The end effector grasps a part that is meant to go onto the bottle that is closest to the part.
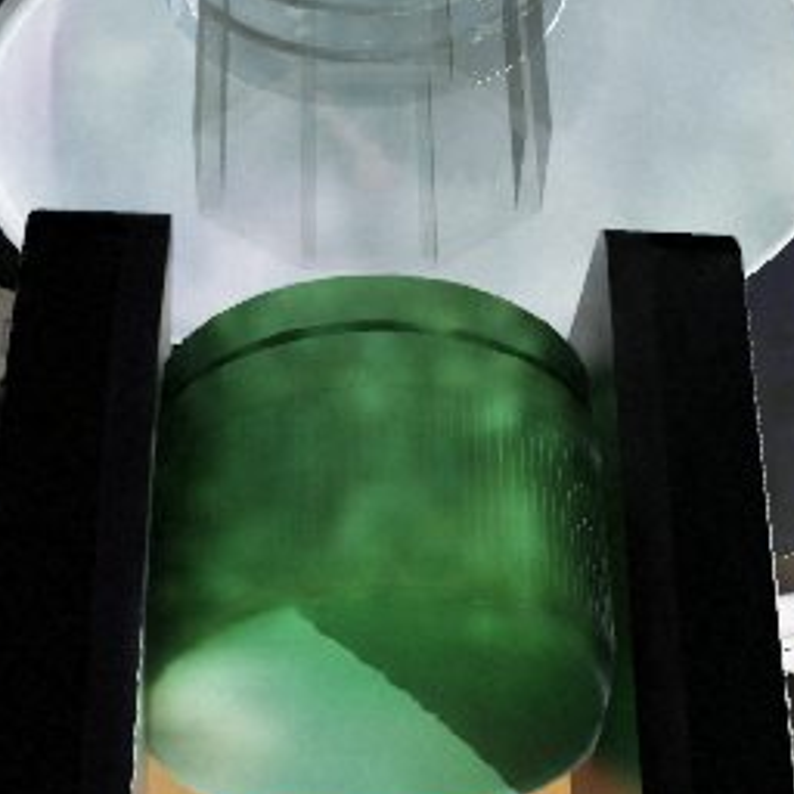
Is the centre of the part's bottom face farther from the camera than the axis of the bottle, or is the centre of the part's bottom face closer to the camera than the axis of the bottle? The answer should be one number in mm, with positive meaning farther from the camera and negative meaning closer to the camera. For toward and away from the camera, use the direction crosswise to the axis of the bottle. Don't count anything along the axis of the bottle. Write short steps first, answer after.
Leading end at (372, 417), bottle at (372, 174)
Gap along the axis ≈ 9.9 mm
Pushed straight on, it lands at (369, 266)
Its miss has a component of 92.4 px farther from the camera
Scale that way ≈ 9.86 px/mm
Offset = 92.4 / 9.86 = 9.4 mm
Answer: +9.4
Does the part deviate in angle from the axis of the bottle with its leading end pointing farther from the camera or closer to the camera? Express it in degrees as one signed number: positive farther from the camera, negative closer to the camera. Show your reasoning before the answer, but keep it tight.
Leading end at (372, 417)
10 mm back along its center line: (374, 571)
If it were straight, that would be at (375, 583)
The difference has a component of 11.0 px closer to the camera
At about 8.18 px/mm, that's 11.0 / 8.18 = 1.3 mm
Its back end leans asin(1.3 / 10) = 7° that way, so its leading end points farther from the camera
Answer: +7
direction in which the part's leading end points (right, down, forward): [-0.05, -0.70, 0.71]
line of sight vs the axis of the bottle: 55 degrees
